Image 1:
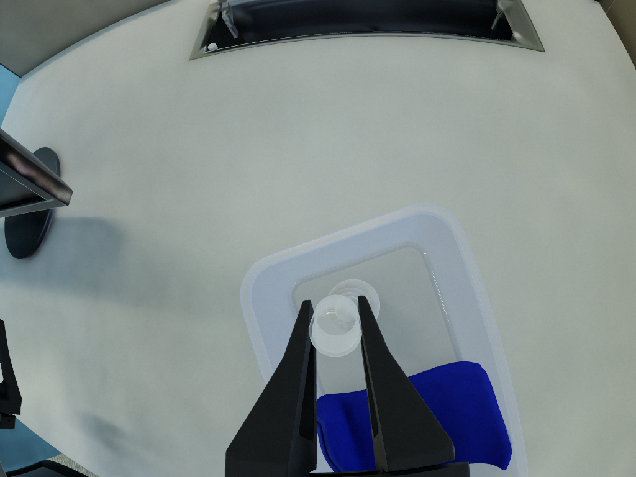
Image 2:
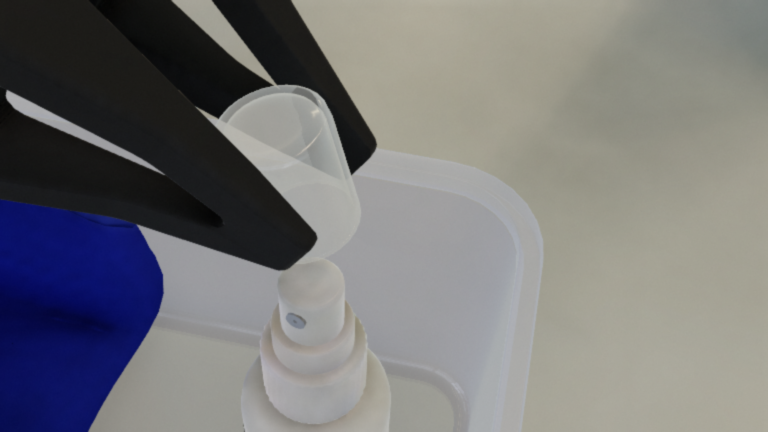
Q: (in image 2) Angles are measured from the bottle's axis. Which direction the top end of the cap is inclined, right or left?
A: It is inclined to the left.

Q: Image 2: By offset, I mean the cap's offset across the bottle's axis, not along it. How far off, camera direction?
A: 5.3 mm too far from the camera.

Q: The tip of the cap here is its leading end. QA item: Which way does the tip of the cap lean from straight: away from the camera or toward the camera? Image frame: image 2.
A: The tip leans 2° toward the camera.

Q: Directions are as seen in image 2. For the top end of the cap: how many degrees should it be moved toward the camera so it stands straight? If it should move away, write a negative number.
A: +2°

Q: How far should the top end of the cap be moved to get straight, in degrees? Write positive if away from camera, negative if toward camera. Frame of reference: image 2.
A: -2°
